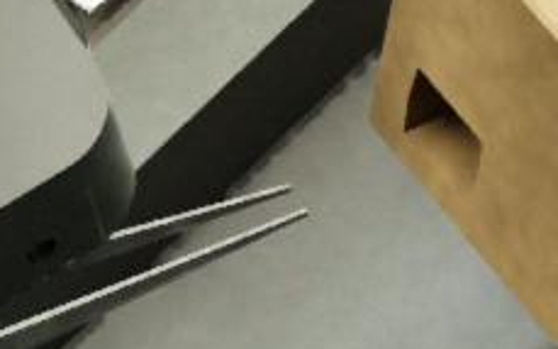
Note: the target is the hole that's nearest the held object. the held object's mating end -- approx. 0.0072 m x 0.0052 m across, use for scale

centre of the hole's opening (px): (442, 137)
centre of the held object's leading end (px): (297, 200)
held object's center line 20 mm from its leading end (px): (120, 267)
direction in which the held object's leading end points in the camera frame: [0.82, -0.29, 0.49]
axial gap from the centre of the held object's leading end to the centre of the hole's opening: 17.0 mm
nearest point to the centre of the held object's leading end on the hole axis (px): (297, 200)
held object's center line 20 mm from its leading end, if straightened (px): (122, 276)
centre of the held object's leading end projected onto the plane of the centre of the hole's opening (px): (442, 137)

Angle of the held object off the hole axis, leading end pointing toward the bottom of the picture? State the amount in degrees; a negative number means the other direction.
+2

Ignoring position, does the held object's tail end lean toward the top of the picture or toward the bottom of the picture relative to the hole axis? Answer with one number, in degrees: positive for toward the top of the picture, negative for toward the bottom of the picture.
+2

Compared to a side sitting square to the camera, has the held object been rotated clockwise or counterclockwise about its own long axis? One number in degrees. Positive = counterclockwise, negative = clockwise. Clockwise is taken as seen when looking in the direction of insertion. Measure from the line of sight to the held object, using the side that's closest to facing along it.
+25
